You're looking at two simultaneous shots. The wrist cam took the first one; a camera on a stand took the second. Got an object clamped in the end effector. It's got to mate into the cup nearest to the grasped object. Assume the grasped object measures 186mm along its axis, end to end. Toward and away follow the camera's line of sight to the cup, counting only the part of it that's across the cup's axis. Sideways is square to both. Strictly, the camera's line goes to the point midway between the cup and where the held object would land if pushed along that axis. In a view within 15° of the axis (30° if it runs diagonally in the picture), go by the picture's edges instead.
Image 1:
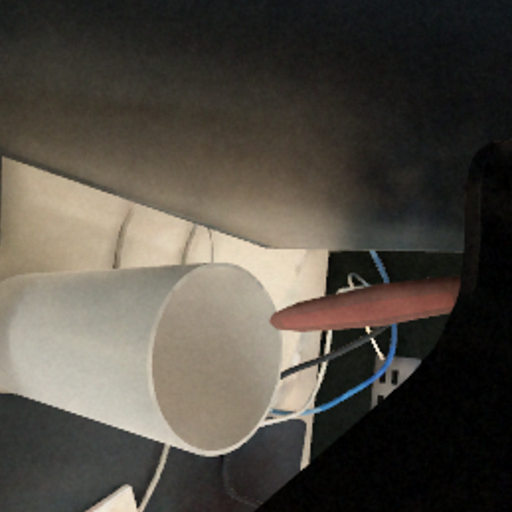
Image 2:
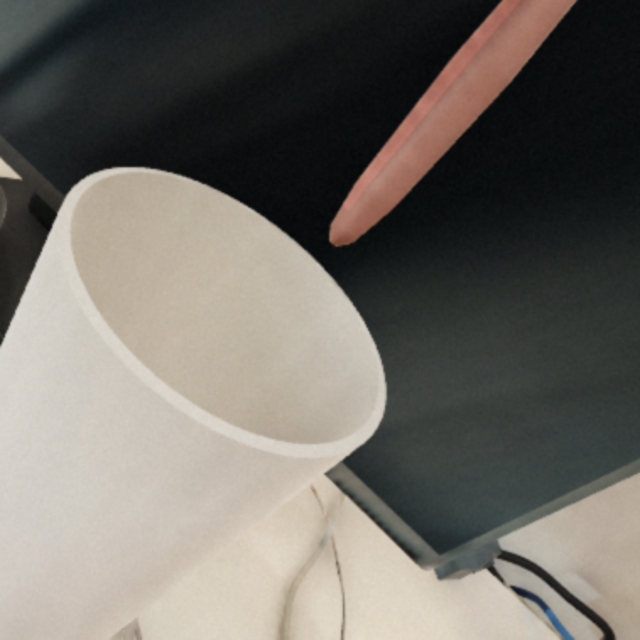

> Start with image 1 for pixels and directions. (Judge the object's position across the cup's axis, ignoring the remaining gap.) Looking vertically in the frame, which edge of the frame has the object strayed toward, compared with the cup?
The top edge
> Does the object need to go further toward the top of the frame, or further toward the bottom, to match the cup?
Further toward the bottom
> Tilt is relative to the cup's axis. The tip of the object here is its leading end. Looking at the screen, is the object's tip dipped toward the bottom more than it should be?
Yes
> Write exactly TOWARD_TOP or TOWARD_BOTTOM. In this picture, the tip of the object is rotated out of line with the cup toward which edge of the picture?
TOWARD_BOTTOM
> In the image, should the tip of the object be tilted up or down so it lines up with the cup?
up
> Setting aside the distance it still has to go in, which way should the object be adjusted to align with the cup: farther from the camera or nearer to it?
Nearer
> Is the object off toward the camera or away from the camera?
away from the camera
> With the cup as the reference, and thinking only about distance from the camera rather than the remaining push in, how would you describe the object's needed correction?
Closer to the camera
